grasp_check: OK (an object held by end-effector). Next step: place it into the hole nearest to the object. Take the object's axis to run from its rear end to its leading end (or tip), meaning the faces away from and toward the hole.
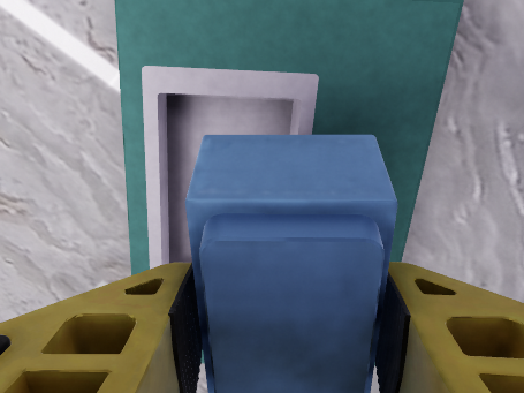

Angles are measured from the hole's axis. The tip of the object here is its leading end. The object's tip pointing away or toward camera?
toward

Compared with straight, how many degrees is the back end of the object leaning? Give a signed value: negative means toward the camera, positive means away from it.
+4°

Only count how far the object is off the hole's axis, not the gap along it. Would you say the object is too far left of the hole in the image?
No

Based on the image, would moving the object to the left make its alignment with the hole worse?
No

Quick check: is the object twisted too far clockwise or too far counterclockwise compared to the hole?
counterclockwise

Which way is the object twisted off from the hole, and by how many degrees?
Counterclockwise, 5°

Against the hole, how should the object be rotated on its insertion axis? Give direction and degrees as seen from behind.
Clockwise 5°

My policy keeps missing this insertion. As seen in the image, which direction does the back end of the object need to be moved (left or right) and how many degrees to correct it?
Right, 4 degrees

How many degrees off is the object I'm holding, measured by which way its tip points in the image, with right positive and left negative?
4°

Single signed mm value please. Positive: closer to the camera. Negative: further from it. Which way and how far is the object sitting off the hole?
5.5
